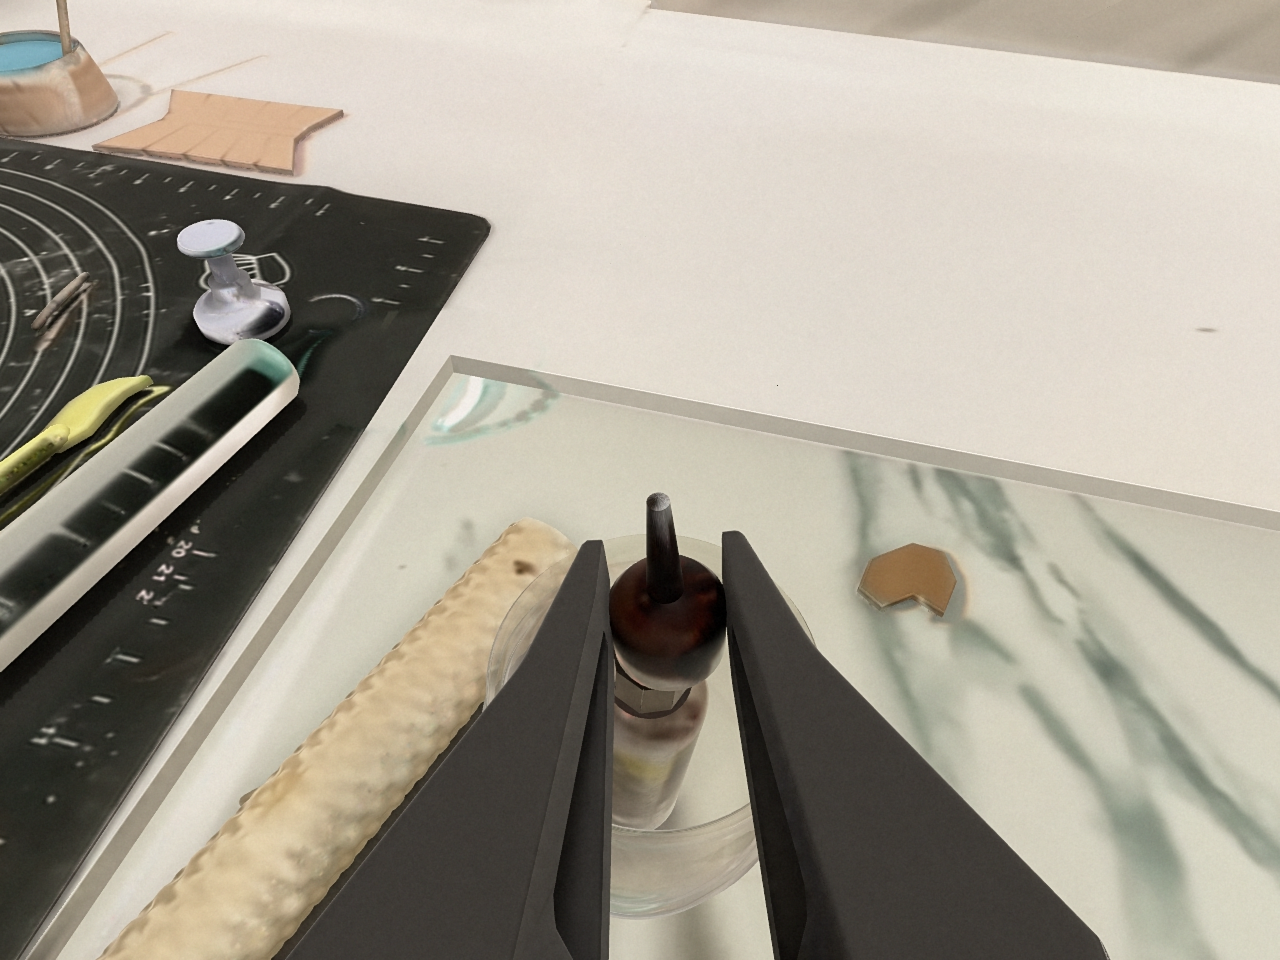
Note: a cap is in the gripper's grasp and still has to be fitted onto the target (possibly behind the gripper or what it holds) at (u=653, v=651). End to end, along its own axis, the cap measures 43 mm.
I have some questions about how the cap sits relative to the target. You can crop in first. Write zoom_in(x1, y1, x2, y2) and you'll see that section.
zoom_in(540, 410, 890, 760)
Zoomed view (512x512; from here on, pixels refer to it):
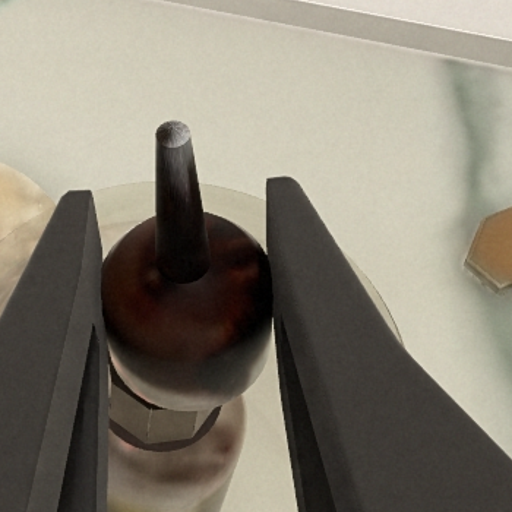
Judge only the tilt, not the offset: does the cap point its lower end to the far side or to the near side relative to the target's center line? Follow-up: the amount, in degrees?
2° to the far side
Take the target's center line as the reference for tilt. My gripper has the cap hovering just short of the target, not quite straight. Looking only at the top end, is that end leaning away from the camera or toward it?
Toward the camera.
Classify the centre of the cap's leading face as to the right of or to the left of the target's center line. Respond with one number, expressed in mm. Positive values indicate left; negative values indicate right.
-3
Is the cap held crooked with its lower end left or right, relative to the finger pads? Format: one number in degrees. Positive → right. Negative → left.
0
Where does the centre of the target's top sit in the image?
[165, 353]
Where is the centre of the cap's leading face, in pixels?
[189, 339]
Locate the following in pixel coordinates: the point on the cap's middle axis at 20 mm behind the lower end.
[182, 255]
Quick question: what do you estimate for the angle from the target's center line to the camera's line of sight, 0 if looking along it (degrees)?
28
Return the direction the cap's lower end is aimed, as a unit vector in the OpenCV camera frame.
[0.07, 0.63, 0.77]
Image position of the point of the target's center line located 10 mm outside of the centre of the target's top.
[170, 315]
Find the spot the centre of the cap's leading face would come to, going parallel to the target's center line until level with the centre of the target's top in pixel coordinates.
[187, 355]
